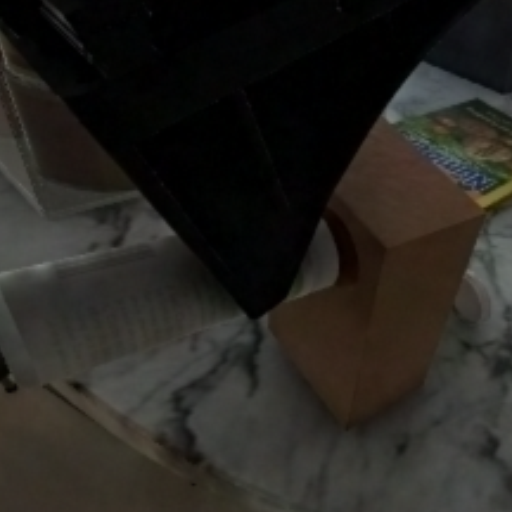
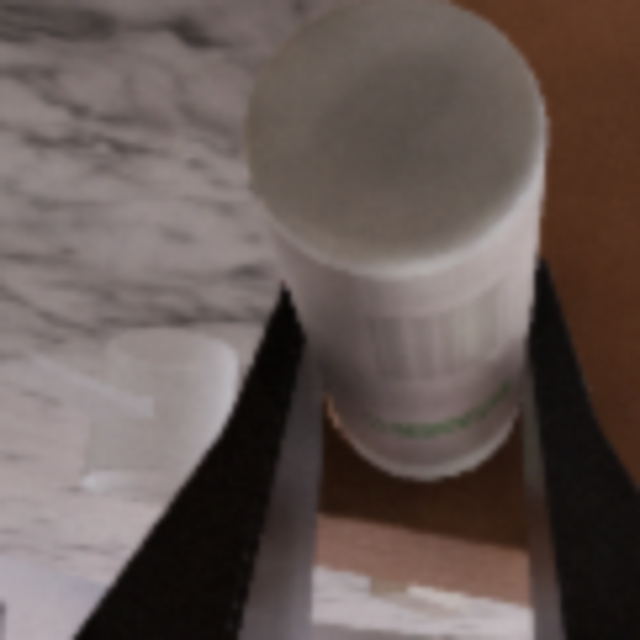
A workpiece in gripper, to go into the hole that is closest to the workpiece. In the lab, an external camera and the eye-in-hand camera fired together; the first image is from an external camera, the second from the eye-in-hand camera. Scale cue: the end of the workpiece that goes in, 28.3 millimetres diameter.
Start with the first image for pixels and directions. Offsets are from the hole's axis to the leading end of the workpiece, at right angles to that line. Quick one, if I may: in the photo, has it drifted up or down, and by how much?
Up, 2 mm
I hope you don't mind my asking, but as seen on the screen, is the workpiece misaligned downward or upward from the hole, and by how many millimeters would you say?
Upward, 2 mm
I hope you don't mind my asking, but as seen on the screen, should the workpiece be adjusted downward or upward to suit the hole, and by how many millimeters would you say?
Downward, 2 mm
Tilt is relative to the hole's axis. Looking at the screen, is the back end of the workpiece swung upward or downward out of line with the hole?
upward
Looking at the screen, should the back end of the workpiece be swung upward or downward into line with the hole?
downward
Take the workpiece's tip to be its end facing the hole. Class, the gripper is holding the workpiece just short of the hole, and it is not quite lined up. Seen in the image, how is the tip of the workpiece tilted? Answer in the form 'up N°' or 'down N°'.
down 1.8°
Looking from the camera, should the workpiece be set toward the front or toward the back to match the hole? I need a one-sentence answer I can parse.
It should be set toward the back.
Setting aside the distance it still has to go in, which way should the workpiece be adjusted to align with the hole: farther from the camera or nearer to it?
Farther
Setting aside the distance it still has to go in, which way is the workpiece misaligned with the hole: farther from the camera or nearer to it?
Nearer
